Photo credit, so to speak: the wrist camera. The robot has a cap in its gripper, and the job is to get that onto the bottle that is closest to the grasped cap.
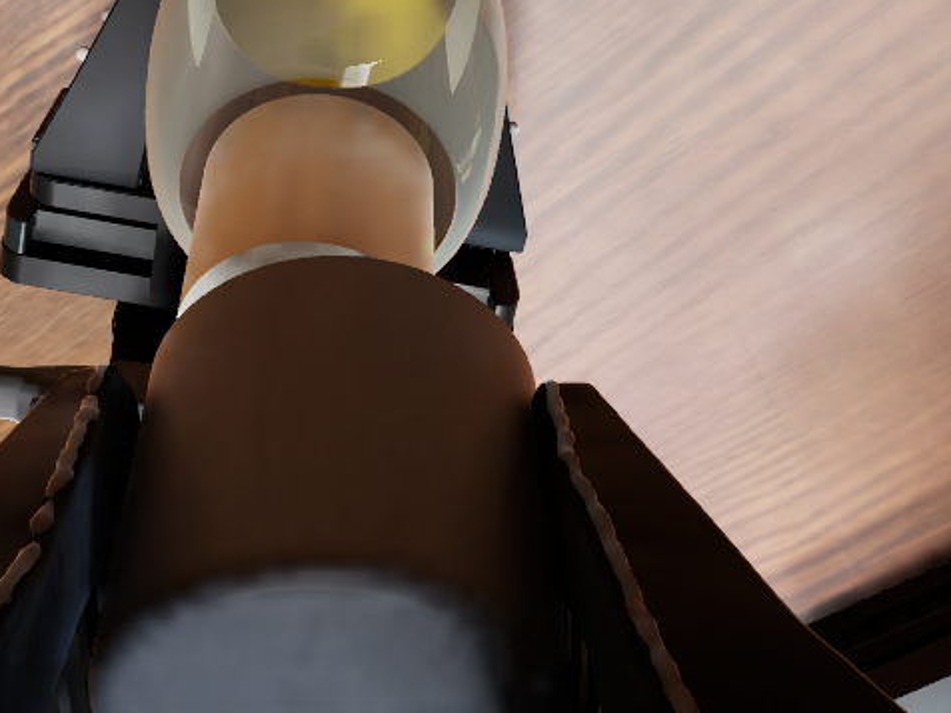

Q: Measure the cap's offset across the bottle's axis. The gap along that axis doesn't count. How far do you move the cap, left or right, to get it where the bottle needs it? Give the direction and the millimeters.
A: 4 mm left
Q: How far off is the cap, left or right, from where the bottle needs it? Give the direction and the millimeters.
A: 4 mm right
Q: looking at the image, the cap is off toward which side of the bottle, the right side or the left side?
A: the right side
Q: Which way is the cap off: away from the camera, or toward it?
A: toward
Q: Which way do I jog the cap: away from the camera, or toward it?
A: away
